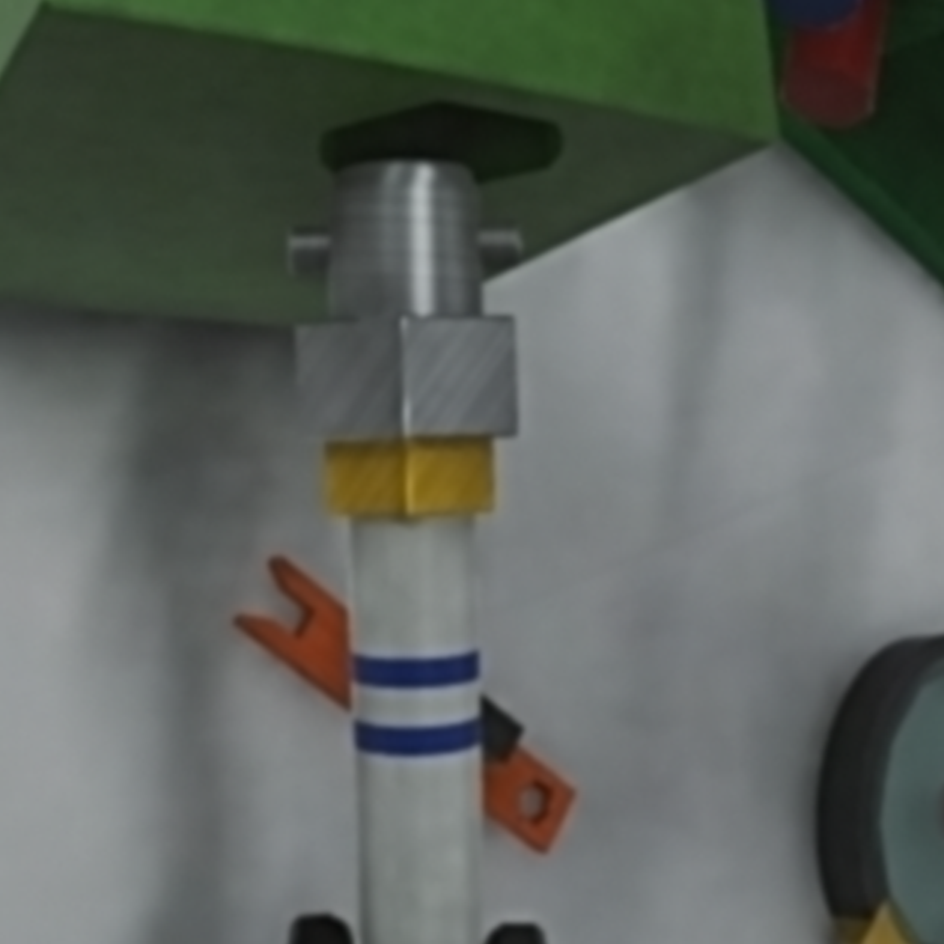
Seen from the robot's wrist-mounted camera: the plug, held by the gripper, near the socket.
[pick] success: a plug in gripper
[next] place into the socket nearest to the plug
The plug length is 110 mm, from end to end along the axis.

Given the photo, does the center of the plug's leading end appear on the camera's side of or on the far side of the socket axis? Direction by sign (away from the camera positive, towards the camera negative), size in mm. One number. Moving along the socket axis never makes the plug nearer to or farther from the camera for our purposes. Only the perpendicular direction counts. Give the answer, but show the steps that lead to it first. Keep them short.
Leading end at (402, 171), socket at (441, 150)
Gap along the axis ≈ 3.0 mm
Pushed straight in, it lands at (401, 145)
Its miss has a component of 6.1 px towards the camera
Scale that way ≈ 3.37 px/mm
Offset = 6.1 / 3.37 = 1.8 mm
Answer: -1.8
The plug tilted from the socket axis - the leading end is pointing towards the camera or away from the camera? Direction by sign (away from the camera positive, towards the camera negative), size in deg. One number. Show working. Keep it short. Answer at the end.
If it were straight, the plug would be seen about 70° from end-on
It's seen about 80° from end-on
Its rear end leans 80 - 70 = 10° away from the camera, so its leading end points towards the camera
Answer: -10
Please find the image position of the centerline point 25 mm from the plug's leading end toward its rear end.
(409, 409)
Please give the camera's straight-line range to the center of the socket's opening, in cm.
15.4 cm
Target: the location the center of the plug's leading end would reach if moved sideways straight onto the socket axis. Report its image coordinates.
(442, 176)
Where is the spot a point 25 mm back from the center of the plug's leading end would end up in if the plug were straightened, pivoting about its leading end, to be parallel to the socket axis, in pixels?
(409, 405)
